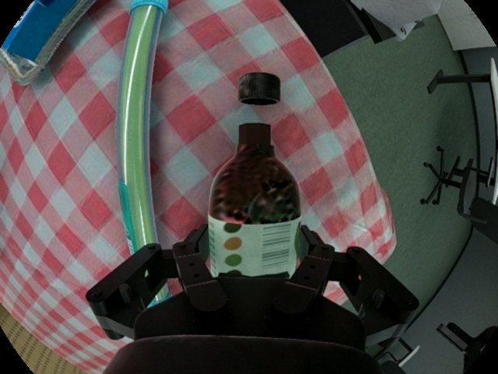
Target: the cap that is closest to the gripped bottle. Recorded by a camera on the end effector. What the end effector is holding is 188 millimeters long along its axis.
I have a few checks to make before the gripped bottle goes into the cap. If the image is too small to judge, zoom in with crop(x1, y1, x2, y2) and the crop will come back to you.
crop(180, 70, 340, 230)
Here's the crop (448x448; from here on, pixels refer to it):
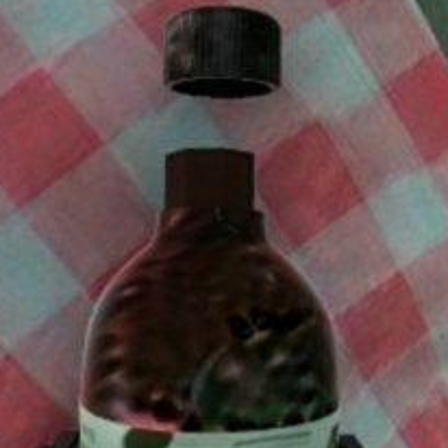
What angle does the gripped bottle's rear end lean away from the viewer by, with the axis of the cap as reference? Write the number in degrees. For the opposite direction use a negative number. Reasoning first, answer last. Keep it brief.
Leading end at (211,156)
50 mm back along its center line: (209,357)
If it were straight, that would be at (207,351)
The difference has a component of 7.5 px toward the viewer
At about 1.12 px/mm, that's 7.5 / 1.12 = 6.7 mm
Its rear end leans asin(6.7 / 50) = 8° that way, so its leading end points away from the viewer
=> -8
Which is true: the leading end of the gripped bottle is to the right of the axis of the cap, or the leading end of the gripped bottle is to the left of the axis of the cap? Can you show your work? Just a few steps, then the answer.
Leading end at (211,156), cap at (221,88)
Gap along the axis ≈ 16.5 mm
Pushed straight in, it lands at (212,92)
Its miss has a component of 8.9 px to the left
Scale that way ≈ 4.09 px/mm
Offset = 8.9 / 4.09 = 2.2 mm
=> Left
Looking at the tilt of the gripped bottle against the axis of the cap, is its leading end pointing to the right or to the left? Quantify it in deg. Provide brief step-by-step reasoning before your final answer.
Leading end at (211,156)
50 mm back along its center line: (209,357)
If it were straight, that would be at (207,351)
The difference has a component of 2.7 px to the right
At about 3.9 px/mm, that's 2.7 / 3.9 = 0.7 mm
Its rear end leans asin(0.7 / 50) = 1° that way, so its leading end points to the left
=> 1 degree left
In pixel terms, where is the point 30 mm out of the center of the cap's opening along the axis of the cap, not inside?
(219,211)
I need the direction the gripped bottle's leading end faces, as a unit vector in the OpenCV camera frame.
[0.01, -0.99, -0.10]
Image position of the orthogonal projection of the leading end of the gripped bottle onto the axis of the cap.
(220,155)
